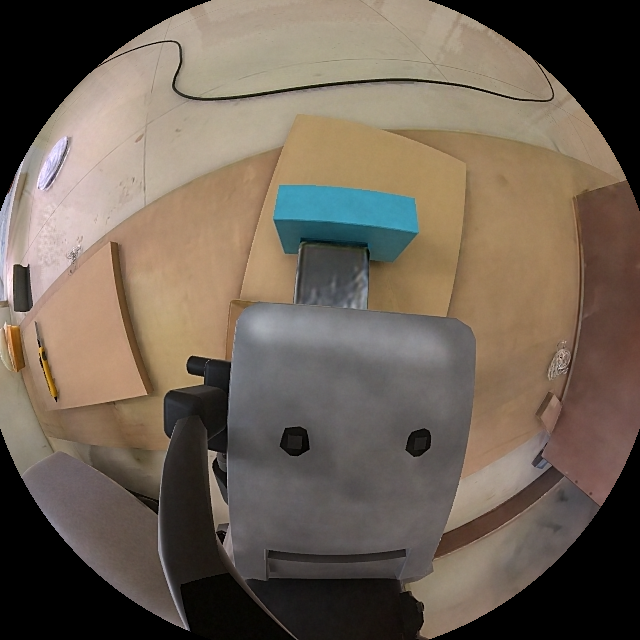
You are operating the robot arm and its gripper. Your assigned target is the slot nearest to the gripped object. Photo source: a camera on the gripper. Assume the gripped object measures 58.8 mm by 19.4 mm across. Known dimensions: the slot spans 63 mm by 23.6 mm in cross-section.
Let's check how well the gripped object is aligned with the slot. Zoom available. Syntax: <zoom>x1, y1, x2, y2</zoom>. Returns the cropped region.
<zoom>280, 210, 420, 350</zoom>
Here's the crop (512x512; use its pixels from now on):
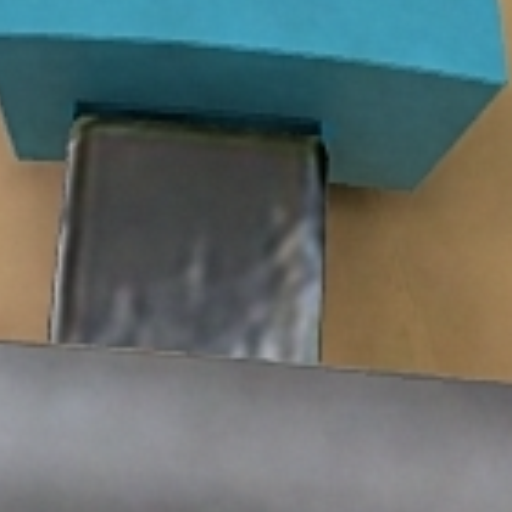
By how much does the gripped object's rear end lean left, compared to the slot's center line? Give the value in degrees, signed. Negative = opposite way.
+1
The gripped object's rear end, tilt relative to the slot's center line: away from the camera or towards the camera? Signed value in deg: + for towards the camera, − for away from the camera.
-3
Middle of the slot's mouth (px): (200, 130)
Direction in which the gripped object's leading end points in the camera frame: [0.08, -0.99, 0.07]
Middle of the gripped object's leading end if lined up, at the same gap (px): (199, 143)
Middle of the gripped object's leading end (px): (199, 136)
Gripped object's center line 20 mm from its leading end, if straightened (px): (194, 215)
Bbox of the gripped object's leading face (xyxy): [75, 112, 326, 161]
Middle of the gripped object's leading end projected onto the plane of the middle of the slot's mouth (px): (199, 123)
